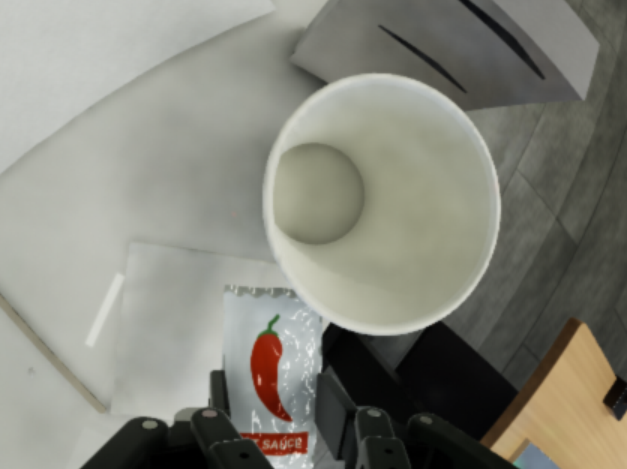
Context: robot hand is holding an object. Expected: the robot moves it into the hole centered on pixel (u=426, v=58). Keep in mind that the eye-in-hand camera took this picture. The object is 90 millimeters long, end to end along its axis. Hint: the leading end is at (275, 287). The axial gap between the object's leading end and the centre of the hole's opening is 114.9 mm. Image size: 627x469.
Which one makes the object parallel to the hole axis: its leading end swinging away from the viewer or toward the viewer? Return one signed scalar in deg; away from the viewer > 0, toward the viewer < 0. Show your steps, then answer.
If it were straight, the object would be seen about 99° from end-on
It's seen about 85° from end-on
Its tail end leans 99 - 85 = 14° toward the viewer, so its leading end points away from the viewer
Answer: -14

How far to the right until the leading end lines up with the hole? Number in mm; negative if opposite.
10.6

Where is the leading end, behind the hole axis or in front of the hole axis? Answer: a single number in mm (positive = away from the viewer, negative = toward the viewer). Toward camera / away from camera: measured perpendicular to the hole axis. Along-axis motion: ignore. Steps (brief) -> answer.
Leading end at (275, 287), hole at (426, 58)
Gap along the axis ≈ 114.9 mm
Pushed straight in, it lands at (394, 62)
Its miss has a component of 18.7 px away from the viewer
Scale that way ≈ 1.06 px/mm
Offset = 18.7 / 1.06 = 17.6 mm
Answer: 17.6

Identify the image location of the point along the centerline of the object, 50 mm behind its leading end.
(270, 403)

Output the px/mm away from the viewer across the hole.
1.2

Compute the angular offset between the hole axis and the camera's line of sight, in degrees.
60°

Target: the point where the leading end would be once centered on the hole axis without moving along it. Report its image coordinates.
(294, 306)
